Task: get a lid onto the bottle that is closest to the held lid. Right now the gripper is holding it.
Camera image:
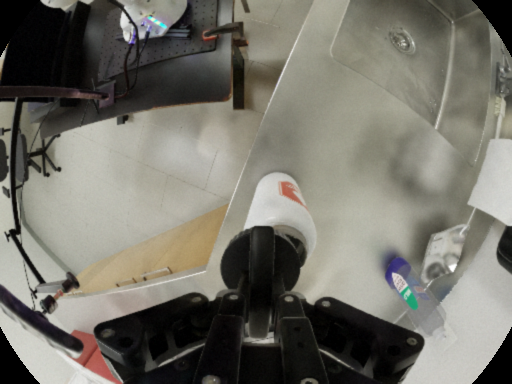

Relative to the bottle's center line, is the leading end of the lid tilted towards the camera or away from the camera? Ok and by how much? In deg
15° away

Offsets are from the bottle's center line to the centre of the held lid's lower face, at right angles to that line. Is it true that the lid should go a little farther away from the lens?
Yes

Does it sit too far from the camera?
No.

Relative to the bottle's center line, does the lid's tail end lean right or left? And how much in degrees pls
4° right

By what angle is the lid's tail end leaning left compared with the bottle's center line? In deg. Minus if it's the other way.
-4
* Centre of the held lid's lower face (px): (260, 261)
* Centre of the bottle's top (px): (280, 257)
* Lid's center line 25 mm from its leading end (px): (260, 272)
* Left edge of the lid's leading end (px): (223, 260)
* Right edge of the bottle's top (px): (307, 257)
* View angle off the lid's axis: 22°
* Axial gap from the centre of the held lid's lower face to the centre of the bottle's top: 21 mm
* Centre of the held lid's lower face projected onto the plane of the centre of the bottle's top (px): (261, 249)
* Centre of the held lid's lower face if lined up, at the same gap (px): (280, 269)
